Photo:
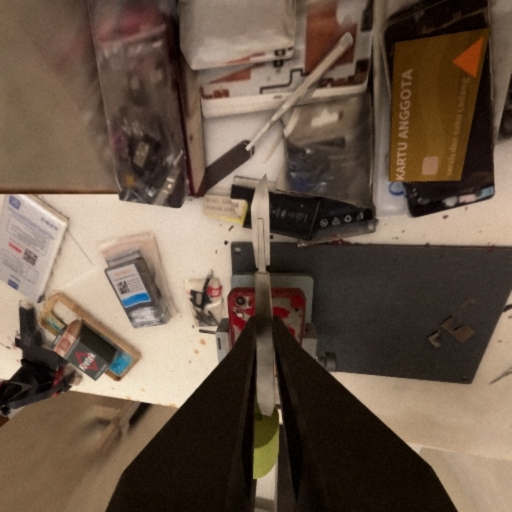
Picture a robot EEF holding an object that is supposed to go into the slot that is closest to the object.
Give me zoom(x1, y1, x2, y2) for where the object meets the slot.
zoom(210, 350, 310, 450)
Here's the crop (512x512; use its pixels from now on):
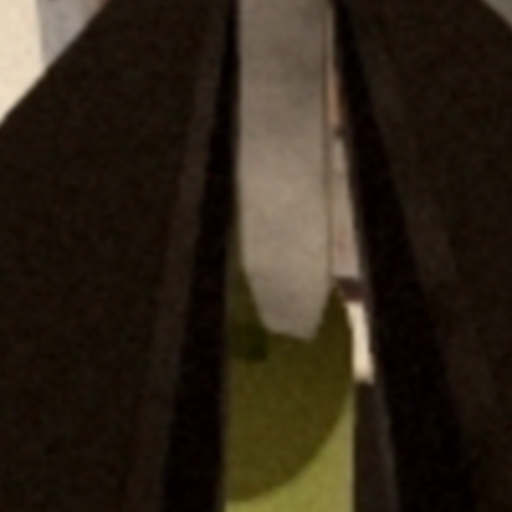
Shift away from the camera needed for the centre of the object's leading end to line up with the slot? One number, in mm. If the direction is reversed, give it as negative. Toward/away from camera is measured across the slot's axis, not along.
3.7
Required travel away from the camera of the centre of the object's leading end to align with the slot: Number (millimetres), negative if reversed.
3.7
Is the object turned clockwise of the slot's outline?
Yes.
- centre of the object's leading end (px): (290, 325)
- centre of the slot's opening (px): (220, 338)
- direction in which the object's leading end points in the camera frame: [0.04, 0.96, 0.29]
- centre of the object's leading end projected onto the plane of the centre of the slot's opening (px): (290, 367)
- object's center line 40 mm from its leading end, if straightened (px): (288, 85)
